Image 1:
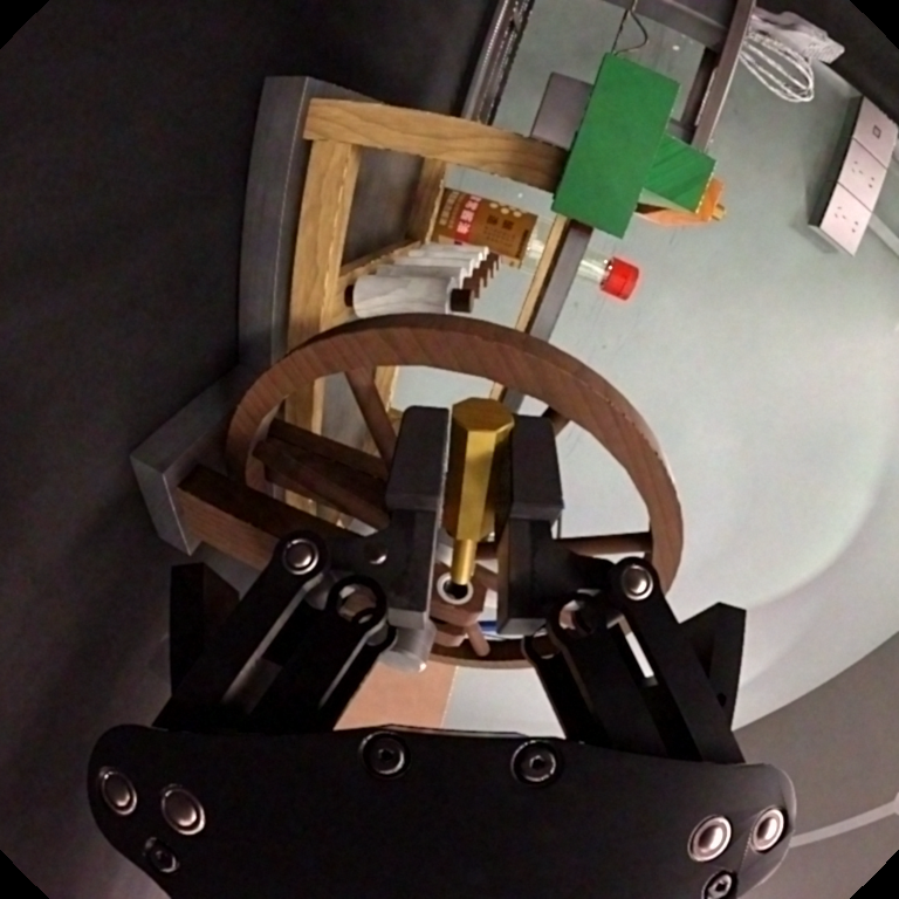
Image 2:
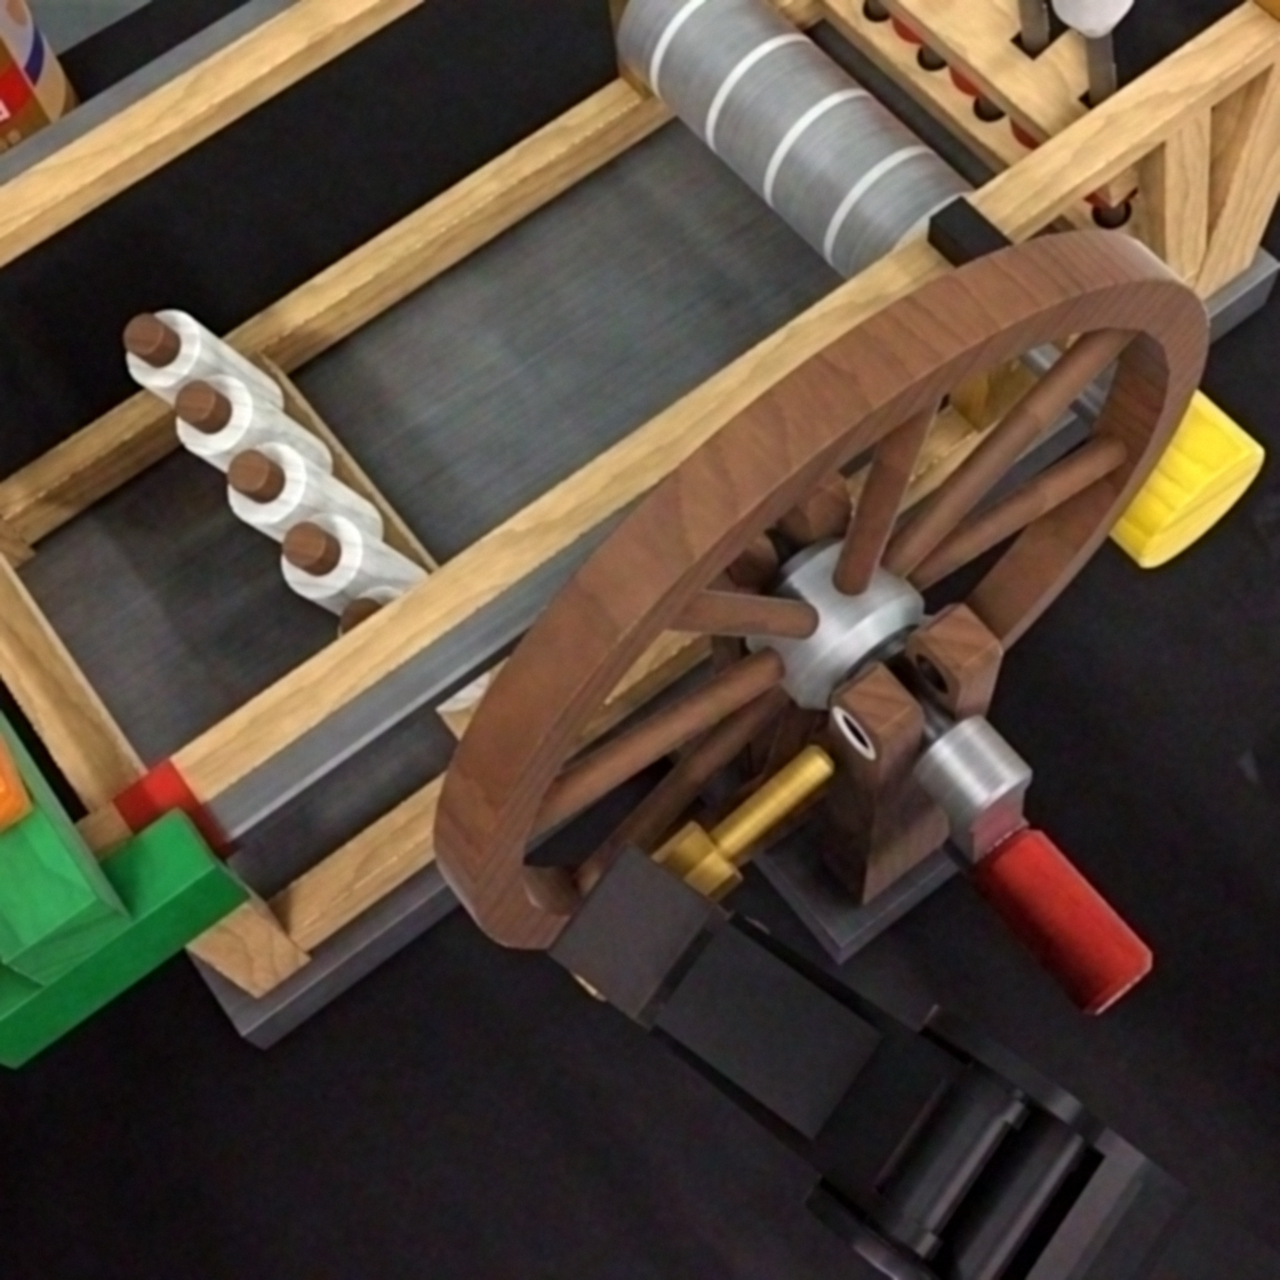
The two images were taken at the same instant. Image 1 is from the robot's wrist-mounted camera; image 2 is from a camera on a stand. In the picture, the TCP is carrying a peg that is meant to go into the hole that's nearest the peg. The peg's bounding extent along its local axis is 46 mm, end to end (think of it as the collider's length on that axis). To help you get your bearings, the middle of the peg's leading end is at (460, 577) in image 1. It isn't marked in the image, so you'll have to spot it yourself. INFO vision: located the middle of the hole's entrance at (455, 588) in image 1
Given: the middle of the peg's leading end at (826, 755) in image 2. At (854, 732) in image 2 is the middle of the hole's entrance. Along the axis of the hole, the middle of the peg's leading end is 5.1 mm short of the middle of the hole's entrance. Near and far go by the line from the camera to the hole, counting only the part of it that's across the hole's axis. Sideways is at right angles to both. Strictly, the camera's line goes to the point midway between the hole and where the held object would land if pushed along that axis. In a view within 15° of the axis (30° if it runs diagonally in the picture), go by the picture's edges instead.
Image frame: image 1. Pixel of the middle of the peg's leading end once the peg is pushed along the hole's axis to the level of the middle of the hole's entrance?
(454, 588)

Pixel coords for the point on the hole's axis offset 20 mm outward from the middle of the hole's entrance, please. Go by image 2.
(742, 819)

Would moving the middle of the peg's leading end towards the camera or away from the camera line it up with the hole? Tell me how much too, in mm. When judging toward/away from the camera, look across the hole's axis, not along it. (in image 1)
0.0 mm

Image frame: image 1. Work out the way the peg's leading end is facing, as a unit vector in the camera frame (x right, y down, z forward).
[-0.06, 0.78, 0.62]

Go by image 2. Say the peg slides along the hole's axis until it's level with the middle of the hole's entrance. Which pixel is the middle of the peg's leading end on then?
(854, 732)

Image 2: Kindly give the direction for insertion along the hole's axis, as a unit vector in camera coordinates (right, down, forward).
[0.79, -0.59, 0.15]

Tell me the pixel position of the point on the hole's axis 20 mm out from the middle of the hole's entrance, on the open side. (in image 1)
(477, 540)

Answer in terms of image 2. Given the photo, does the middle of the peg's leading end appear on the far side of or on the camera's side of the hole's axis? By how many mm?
0.0 mm
